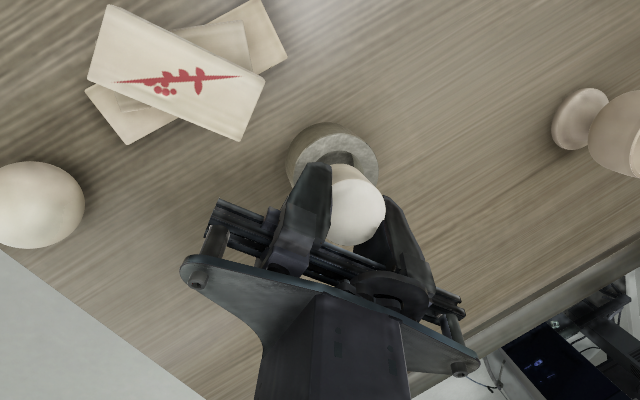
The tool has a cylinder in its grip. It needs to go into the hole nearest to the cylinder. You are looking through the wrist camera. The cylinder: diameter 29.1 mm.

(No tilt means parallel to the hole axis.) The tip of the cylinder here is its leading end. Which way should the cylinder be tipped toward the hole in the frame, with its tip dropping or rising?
rising
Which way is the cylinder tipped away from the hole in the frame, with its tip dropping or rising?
dropping
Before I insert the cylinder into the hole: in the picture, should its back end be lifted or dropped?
Dropped
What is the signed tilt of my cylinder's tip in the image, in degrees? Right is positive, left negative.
6°
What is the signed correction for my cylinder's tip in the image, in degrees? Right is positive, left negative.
-6°
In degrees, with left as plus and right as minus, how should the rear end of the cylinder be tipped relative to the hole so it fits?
-6°
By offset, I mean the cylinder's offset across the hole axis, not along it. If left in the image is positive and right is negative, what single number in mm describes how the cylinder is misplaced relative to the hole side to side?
+4.8 mm
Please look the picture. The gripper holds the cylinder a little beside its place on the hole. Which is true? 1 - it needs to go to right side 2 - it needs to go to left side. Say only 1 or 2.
1
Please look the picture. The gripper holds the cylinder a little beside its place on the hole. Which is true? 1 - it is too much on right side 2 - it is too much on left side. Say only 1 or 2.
2
